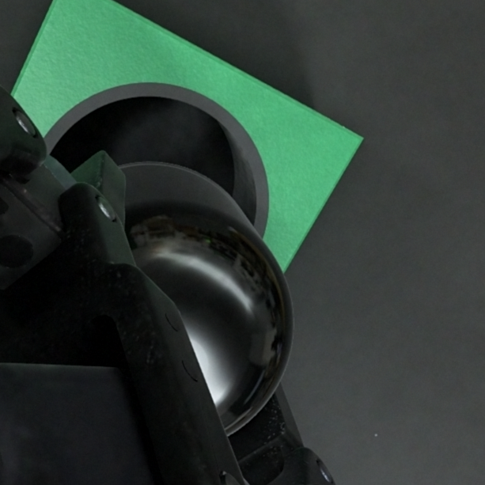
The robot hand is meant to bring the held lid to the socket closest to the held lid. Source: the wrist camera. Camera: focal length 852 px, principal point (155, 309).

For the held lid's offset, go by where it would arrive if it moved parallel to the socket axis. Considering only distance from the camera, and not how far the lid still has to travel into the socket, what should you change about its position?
Move it closer to the camera
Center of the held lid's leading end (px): (147, 272)
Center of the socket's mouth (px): (147, 209)
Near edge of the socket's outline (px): (117, 100)
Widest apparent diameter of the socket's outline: 221 px
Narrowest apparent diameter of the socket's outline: 213 px
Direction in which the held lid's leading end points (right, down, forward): [-0.10, -0.37, 0.93]
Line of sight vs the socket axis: 16°
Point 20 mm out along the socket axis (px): (154, 232)

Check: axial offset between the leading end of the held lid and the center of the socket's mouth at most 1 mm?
No
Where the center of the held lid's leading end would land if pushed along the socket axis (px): (144, 259)
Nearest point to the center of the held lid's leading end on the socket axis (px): (151, 220)
